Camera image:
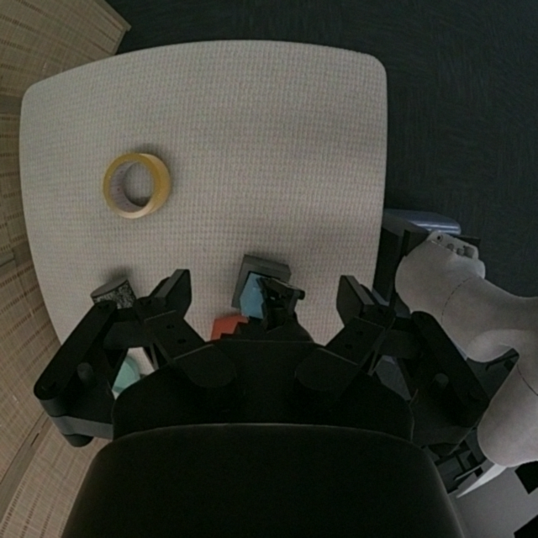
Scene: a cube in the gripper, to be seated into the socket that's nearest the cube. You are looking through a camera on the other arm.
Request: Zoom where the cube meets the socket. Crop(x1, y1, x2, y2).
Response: crop(220, 230, 320, 330)
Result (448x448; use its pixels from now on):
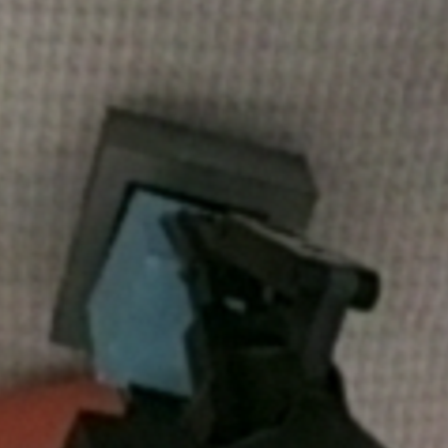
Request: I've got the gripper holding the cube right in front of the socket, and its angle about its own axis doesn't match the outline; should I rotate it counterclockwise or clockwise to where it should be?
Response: Rotate it 6° counterclockwise.
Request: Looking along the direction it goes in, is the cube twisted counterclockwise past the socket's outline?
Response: No.
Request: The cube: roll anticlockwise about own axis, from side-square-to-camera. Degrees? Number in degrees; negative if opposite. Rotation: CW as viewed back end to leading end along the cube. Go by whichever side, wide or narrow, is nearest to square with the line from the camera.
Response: -33
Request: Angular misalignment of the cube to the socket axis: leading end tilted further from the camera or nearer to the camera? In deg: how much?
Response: nearer, 3°
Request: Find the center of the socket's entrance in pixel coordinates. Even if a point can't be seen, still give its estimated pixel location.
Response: [179, 262]
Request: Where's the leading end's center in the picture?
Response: [175, 267]
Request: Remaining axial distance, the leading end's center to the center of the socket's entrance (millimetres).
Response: Hard to tell from this far: roughly 0 to 26 mm. A closer look would settle it.
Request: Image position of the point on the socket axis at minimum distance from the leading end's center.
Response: [179, 267]
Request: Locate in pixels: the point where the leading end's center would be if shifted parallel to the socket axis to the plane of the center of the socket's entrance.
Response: [175, 261]
